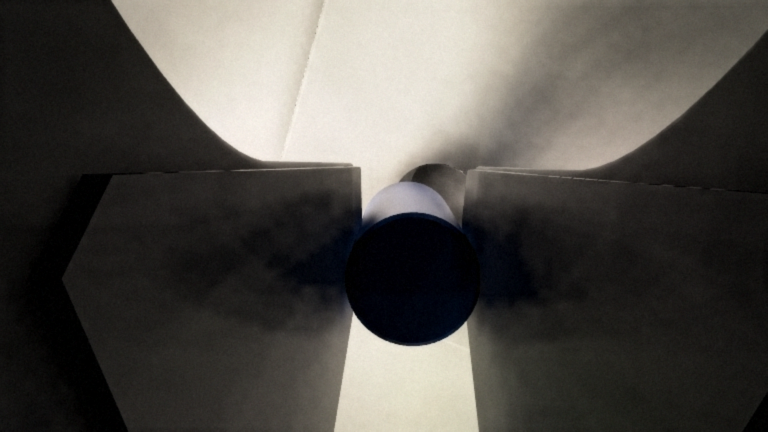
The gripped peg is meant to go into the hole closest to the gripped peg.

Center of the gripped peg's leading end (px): (407, 226)
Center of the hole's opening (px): (436, 210)
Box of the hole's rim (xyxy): [391, 164, 482, 255]
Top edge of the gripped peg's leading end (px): (407, 181)
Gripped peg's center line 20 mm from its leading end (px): (409, 243)
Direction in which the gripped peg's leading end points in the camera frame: [0.02, -0.12, 0.99]
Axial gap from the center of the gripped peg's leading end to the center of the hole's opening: 4 mm
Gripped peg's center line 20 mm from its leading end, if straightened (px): (376, 256)
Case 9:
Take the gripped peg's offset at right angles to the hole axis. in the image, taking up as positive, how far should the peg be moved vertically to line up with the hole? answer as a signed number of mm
+2 mm
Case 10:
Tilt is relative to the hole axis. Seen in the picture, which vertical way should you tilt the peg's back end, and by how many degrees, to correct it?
Down, 6°
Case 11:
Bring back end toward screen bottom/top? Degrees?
Toward screen bottom, 6°
